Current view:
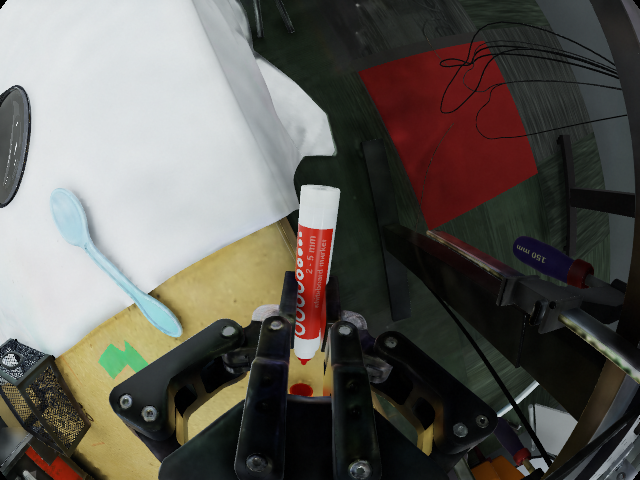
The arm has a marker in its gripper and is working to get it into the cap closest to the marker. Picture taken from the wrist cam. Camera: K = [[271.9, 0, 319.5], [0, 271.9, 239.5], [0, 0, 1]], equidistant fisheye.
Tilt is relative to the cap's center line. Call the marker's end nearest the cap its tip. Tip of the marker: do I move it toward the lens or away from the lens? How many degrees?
Toward the lens, 7.5°

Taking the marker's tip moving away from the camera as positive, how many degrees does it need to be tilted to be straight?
-7.5°

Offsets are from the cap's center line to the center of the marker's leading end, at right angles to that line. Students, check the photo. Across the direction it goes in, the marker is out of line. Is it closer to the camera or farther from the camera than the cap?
Closer

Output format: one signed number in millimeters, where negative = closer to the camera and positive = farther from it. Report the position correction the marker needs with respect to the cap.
4.0
